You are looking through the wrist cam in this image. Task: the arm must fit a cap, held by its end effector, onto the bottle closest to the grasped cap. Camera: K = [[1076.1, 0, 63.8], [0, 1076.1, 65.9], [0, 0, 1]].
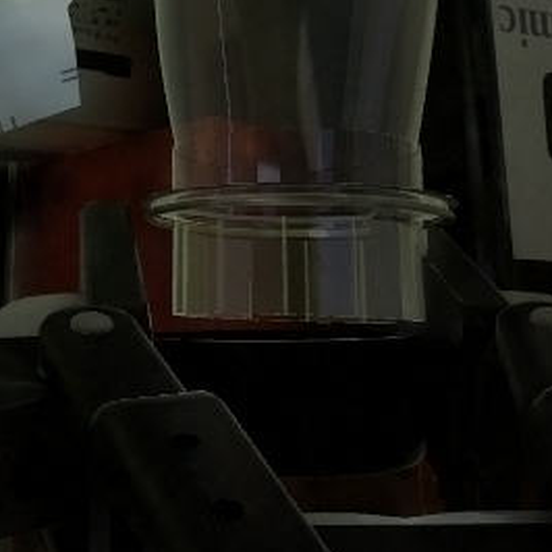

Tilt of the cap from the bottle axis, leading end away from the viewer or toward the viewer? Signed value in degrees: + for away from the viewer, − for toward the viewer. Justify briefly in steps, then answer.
If it were straight, the cap would be seen about 89° from end-on
It's seen about 92° from end-on
Its rear end leans 92 - 89 = 3° away from the viewer, so its leading end points toward the viewer
Final answer: -3
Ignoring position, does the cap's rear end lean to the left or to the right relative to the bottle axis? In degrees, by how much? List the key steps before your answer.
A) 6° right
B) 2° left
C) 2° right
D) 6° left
Leading end at [267, 333]
10 mm back along its center line: [270, 408]
If it were straight, that would be at [268, 409]
The difference has a component of 2.3 px to the right
At about 7.45 px/mm, that's 2.3 / 7.45 = 0.3 mm
Its rear end leans asin(0.3 / 10) = 2° that way, so its leading end points to the left
Final answer: C
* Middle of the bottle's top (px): [297, 318]
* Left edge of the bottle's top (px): [171, 314]
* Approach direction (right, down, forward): [0.03, -0.97, 0.25]
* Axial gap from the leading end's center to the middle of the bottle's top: 2.2 mm
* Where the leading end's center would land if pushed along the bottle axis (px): [267, 317]
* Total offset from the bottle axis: 4.1 mm
